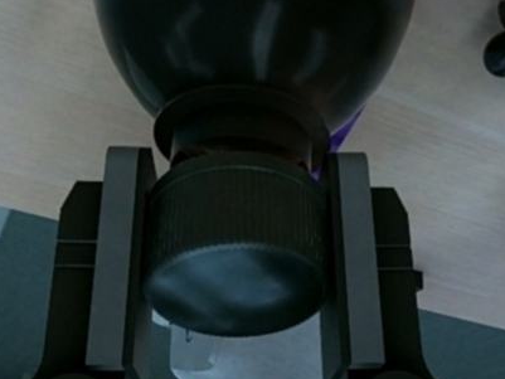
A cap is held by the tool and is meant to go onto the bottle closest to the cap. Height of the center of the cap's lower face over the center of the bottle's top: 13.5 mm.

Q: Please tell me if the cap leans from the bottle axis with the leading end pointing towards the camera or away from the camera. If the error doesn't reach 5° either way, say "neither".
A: away

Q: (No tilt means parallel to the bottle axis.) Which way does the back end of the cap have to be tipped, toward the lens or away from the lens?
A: Away from the lens

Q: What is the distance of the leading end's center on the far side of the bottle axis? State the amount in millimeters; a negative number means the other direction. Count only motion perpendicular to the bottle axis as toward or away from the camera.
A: 0.2

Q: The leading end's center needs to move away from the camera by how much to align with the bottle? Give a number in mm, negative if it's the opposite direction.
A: -0.2

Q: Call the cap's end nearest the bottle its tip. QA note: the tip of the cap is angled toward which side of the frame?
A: Left

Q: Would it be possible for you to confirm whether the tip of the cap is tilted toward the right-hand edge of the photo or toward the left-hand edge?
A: It is tilted toward the left-hand edge.

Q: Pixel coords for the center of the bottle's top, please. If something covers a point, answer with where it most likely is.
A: (243, 143)

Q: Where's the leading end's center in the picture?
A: (238, 209)

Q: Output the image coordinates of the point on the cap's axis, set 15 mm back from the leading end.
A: (238, 283)

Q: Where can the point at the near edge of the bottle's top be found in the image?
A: (247, 88)

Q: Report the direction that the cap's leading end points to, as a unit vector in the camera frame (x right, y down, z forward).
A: [-0.06, -0.82, 0.58]

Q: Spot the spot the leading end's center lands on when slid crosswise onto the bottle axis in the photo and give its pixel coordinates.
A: (238, 209)

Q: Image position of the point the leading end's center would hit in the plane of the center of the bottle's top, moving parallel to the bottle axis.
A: (243, 144)

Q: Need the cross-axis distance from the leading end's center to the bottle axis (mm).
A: 0.2 mm
